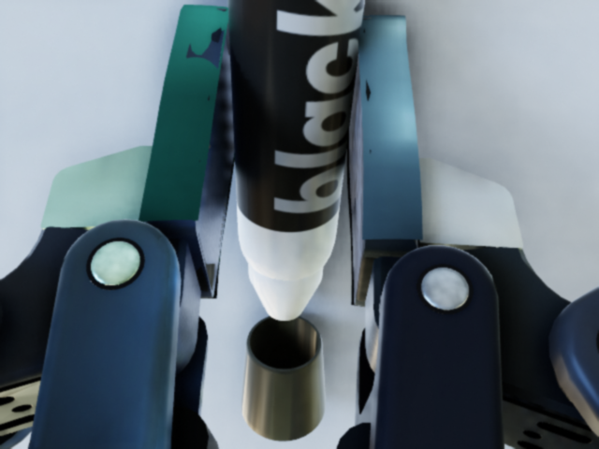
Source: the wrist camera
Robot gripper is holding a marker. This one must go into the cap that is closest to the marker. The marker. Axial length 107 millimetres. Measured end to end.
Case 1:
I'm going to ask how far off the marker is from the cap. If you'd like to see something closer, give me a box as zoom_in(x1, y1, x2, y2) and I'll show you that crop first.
zoom_in(40, 30, 410, 400)
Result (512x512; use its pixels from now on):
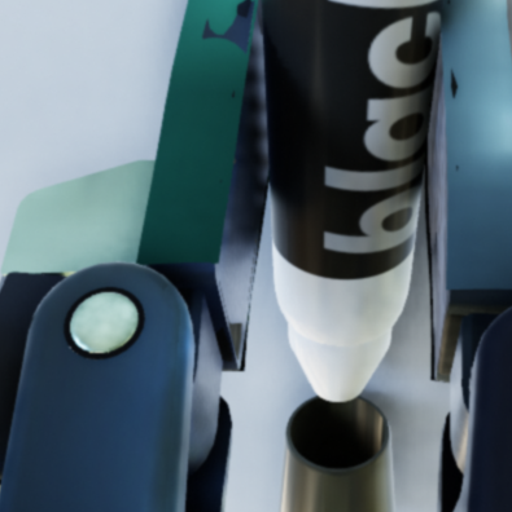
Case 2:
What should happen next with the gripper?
Tilt the marker's rear end 3 degrees farther from the camera, pivoting on its leading end. Shift the marker 2.2 mm closer to the camera. Then slide it straight in.
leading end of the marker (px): [338, 381]
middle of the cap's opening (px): [338, 430]
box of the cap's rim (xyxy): [290, 394, 385, 468]
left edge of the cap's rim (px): [289, 429]
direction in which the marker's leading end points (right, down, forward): [-0.04, 0.75, 0.66]
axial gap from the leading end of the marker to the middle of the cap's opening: 8.5 mm
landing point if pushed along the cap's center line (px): [337, 419]
